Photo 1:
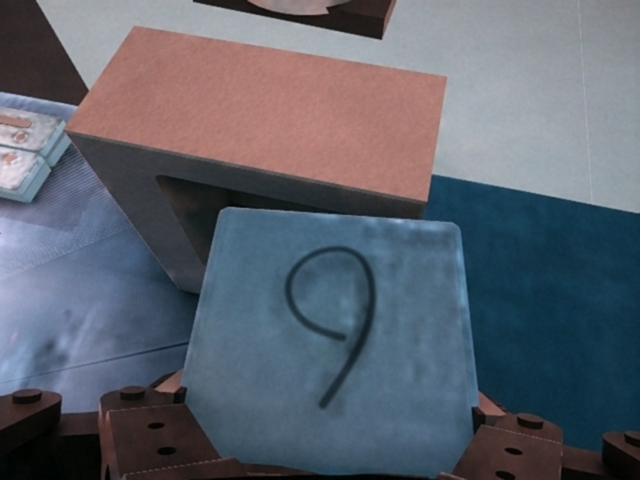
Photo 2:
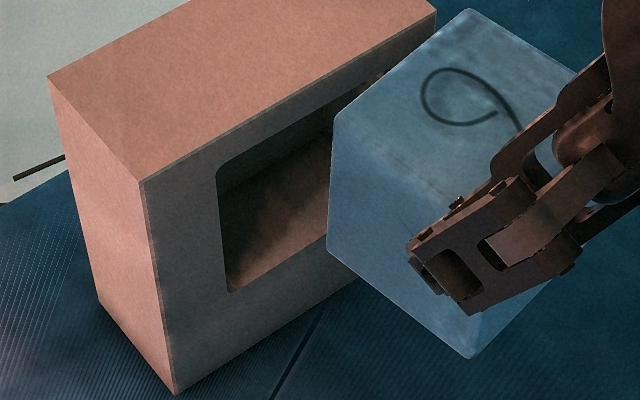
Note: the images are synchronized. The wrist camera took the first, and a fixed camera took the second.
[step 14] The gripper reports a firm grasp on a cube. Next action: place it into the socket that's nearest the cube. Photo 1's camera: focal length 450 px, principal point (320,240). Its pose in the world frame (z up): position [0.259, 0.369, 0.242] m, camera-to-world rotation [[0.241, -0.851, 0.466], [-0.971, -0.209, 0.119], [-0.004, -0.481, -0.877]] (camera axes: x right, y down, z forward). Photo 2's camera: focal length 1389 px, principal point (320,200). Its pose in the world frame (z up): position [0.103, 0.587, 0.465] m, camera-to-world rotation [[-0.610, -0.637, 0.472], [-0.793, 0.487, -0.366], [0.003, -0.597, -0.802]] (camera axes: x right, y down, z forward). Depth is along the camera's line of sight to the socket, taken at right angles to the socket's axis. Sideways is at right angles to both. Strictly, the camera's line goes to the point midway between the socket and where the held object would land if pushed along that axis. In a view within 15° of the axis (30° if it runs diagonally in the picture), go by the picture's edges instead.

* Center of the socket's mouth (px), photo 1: (266,246)
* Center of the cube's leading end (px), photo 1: (334,264)
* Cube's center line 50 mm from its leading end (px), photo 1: (326,414)
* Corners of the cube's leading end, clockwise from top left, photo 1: (219,203), (463,219), (411,305), (249,294)
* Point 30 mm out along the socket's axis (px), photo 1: (243,315)
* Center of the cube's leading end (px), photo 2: (394,128)
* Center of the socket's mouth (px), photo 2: (307,184)
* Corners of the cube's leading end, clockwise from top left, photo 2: (330,115), (469,1), (446,139), (322,249)
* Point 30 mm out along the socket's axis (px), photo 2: (361,240)
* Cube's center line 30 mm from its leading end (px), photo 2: (462,176)
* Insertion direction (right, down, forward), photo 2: [-0.61, -0.64, 0.47]
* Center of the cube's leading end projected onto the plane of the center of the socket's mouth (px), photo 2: (376,112)
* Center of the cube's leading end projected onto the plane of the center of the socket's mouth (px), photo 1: (340,241)

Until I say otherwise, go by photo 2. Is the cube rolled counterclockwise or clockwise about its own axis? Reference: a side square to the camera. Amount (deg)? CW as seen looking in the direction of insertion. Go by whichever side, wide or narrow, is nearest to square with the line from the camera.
Clockwise, 35°

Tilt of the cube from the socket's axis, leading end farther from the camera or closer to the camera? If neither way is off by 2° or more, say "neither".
Closer

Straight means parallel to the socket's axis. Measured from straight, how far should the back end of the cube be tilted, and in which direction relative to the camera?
6°, toward the camera

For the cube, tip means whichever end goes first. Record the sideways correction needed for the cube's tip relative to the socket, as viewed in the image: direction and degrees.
Right, 9°

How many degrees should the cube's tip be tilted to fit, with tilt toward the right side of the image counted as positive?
9°

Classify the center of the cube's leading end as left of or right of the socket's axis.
Right

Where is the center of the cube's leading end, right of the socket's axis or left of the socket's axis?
Right

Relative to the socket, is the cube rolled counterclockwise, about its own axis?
No

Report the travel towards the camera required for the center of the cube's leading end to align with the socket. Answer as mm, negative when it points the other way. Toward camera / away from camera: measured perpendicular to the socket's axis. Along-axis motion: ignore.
-1.7

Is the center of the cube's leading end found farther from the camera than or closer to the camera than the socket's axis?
Closer
